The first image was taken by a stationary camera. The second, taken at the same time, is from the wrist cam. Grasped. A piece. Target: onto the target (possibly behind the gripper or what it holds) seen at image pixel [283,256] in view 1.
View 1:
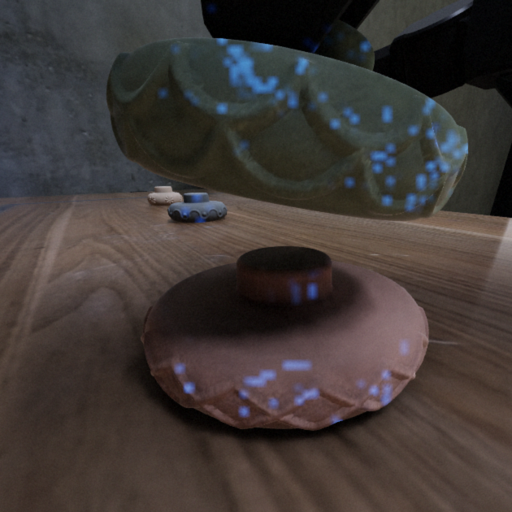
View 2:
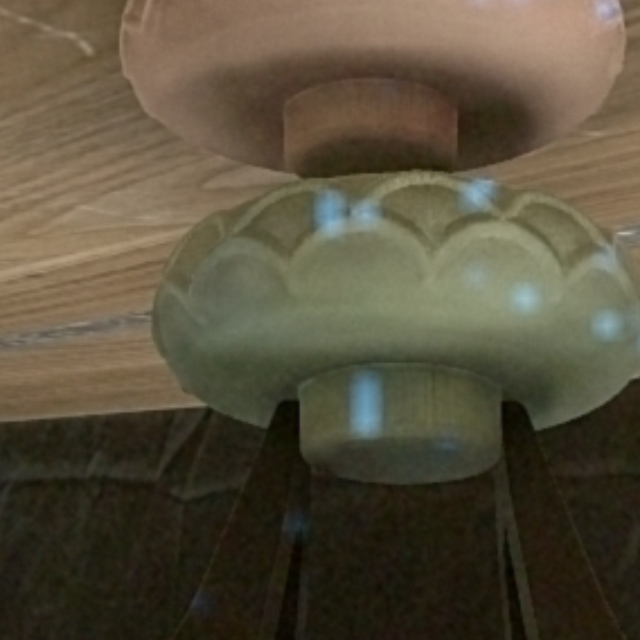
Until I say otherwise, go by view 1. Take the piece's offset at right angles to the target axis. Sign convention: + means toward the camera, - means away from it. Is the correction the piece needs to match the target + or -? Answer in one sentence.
The correction is -.
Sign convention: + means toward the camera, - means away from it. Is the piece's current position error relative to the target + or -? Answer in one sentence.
The error is +.
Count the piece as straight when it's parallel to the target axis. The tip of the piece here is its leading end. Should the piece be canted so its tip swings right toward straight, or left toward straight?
Right
